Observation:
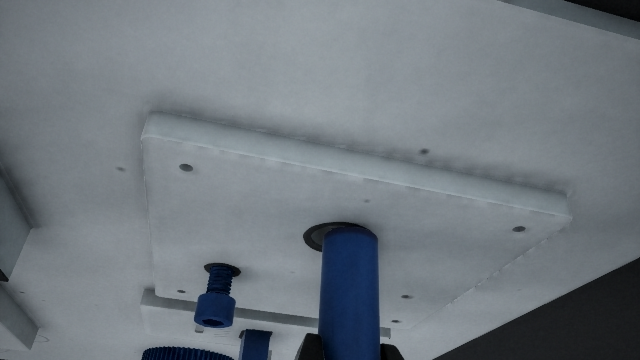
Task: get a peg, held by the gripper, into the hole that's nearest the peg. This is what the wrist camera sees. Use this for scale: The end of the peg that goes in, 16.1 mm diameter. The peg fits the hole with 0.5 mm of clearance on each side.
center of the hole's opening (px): (339, 239)
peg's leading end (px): (350, 238)
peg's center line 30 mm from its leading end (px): (348, 343)
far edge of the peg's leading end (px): (349, 250)
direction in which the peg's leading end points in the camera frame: [0.05, -0.83, 0.56]
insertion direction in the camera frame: [0.06, -0.83, 0.55]
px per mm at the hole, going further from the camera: 1.5
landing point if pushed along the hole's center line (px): (350, 234)
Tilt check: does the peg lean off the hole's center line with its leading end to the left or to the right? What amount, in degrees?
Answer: 0 degrees
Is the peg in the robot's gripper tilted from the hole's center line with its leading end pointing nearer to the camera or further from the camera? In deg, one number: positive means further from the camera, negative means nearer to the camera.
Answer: 0
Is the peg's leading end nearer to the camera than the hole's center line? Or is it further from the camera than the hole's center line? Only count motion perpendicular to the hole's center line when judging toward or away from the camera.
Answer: nearer
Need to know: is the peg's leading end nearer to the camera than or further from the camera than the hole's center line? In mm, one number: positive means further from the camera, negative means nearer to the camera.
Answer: -3.3
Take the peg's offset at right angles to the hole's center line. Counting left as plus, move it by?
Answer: 3.3 mm
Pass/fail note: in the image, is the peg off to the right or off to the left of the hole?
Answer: Off to the right
